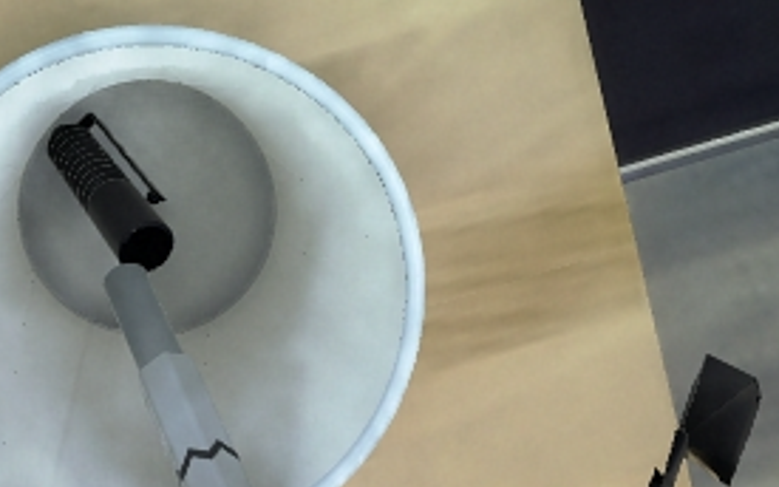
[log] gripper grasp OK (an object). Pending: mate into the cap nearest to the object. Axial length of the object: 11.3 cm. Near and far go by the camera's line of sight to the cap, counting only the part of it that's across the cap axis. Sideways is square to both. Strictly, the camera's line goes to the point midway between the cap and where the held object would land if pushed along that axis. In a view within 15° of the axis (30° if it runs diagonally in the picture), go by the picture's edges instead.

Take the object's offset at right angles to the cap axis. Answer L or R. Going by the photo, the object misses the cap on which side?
L
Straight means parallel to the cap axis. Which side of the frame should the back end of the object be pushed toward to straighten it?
Right
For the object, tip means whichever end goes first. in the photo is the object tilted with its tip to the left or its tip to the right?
right
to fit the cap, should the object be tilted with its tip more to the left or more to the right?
left
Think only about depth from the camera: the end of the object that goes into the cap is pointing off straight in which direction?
Toward the camera
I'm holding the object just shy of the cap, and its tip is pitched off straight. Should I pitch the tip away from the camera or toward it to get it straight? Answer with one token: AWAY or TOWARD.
AWAY
